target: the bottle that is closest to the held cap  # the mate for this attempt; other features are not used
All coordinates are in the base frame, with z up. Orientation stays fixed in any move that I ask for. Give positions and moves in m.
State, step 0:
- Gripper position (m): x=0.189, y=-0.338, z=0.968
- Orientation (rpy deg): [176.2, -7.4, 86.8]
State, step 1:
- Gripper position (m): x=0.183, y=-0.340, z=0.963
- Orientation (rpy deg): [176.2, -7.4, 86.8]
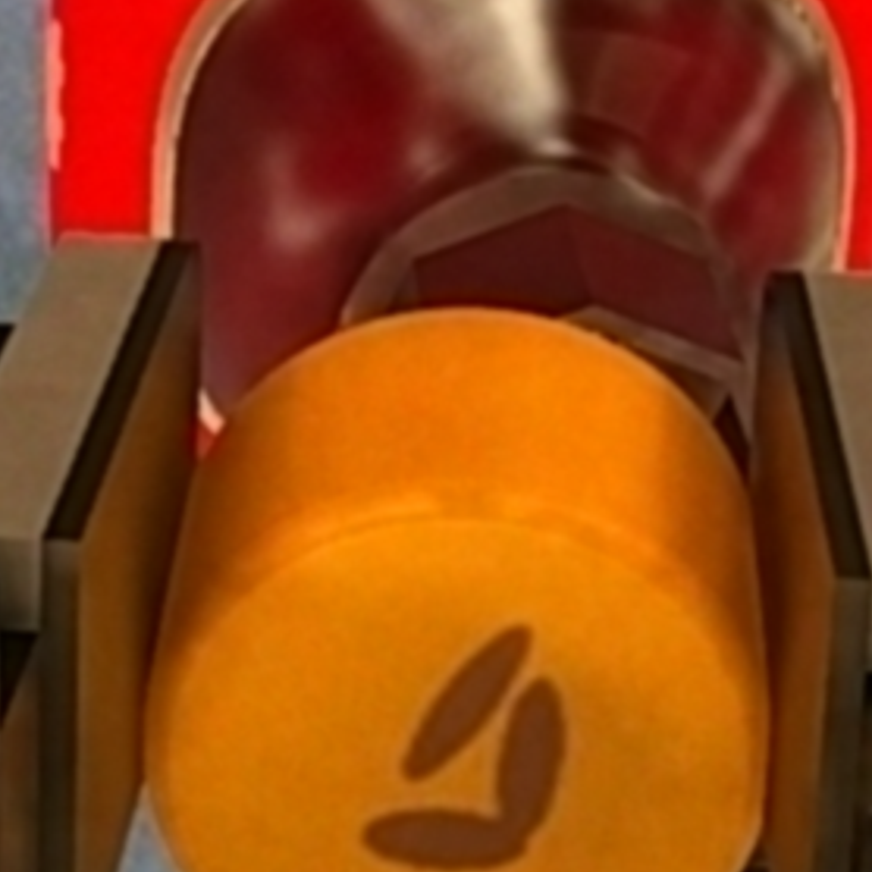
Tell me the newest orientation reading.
[176.2, -7.4, 86.8]
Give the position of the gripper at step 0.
x=0.189, y=-0.338, z=0.968
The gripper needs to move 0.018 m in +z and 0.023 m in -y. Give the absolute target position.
x=0.183, y=-0.363, z=0.981
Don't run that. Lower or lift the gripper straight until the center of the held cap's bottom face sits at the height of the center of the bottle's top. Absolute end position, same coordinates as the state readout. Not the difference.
x=0.183, y=-0.340, z=0.950
